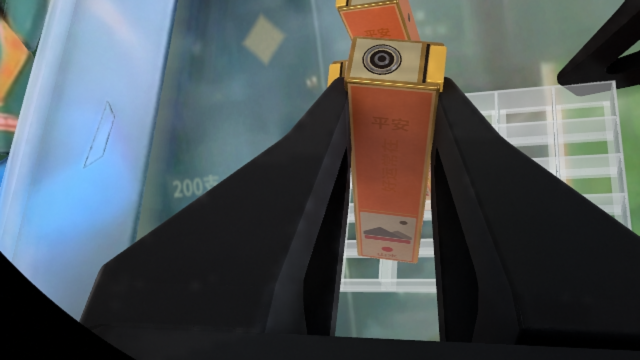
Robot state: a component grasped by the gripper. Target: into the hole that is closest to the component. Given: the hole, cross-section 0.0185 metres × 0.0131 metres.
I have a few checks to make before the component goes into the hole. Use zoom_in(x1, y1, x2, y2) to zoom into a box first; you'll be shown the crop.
zoom_in(260, 120, 480, 340)
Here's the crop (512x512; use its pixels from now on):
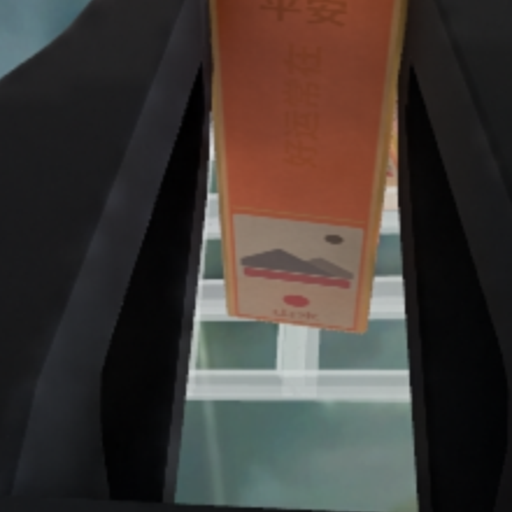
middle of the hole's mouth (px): [347, 325]
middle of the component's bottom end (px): [300, 286]
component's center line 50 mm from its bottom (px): [307, 72]
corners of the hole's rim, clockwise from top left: [286, 282], [412, 280], [411, 369], [281, 369]
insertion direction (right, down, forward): [0.31, 0.41, 0.86]
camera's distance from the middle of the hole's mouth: 21.9 cm
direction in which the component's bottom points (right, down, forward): [0.08, 0.50, 0.86]
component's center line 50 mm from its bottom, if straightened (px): [187, 116]
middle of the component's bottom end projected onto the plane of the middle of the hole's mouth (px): [345, 352]
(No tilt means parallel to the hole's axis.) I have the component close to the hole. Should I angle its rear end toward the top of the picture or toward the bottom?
Bottom
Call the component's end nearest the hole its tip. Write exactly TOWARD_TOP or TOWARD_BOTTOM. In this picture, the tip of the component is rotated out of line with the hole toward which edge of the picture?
TOWARD_BOTTOM
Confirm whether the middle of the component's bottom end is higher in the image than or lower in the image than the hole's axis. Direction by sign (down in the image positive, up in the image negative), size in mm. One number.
4.1
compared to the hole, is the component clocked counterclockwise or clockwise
clockwise
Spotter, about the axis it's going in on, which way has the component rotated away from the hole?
Clockwise
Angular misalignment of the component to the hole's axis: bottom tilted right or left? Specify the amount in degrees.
left, 14°
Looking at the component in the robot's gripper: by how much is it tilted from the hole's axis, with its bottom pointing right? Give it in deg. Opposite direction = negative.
-14
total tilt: 14°
